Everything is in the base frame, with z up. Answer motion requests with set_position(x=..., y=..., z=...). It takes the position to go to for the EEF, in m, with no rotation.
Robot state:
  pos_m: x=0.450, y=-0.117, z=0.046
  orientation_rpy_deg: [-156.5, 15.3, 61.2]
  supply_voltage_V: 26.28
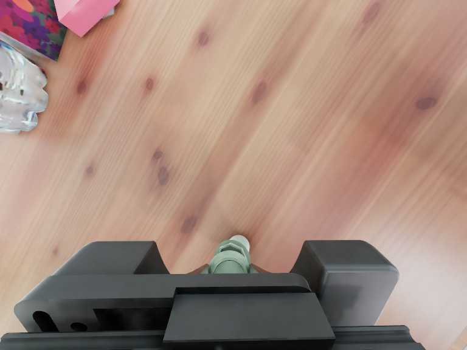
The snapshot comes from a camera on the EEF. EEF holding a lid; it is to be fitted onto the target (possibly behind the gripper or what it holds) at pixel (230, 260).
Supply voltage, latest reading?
26.28 V
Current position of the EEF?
x=0.450, y=-0.117, z=0.046
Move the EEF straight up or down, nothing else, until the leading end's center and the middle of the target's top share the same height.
set_position(x=0.450, y=-0.117, z=0.032)
